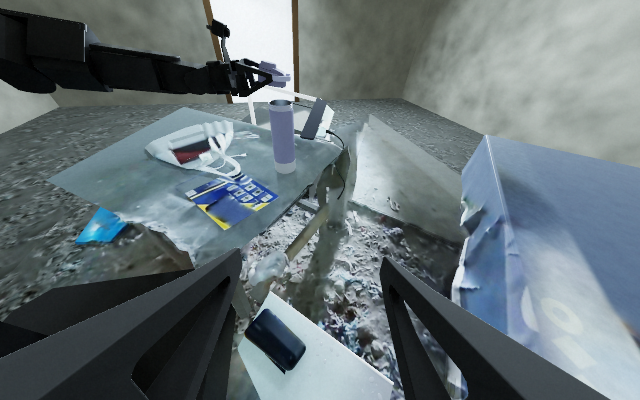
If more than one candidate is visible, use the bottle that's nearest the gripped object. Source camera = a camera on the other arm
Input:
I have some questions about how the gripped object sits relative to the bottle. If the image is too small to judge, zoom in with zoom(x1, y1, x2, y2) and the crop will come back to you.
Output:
zoom(230, 30, 330, 130)
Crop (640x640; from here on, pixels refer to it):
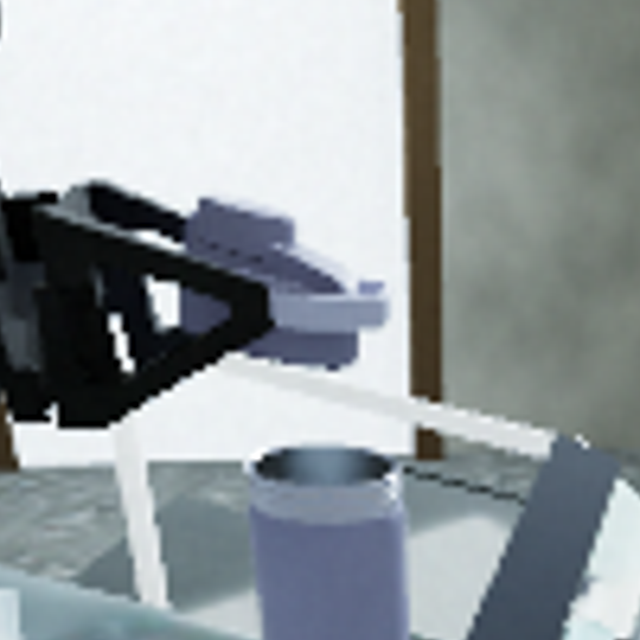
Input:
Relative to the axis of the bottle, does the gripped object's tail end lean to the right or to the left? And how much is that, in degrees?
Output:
10.3 deg right
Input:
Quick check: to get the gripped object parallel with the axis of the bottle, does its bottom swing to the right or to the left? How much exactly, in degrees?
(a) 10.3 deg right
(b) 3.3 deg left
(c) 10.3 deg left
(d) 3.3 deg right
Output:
a
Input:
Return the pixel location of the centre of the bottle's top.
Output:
[323, 463]
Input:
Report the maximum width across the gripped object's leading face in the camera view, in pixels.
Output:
182
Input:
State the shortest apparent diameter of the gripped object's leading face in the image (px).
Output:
35
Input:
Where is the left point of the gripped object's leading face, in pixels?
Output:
[179, 323]
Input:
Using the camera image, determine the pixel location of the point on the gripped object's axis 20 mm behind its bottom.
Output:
[273, 286]
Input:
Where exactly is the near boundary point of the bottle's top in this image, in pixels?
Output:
[326, 487]
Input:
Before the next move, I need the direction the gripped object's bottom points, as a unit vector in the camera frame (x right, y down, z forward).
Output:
[-0.23, 0.75, 0.62]
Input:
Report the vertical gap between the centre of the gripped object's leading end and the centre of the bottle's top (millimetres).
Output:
41.4
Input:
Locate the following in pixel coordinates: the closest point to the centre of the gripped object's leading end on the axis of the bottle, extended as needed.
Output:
[315, 351]
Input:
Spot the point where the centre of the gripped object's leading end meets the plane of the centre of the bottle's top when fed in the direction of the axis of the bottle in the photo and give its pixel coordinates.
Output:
[280, 455]
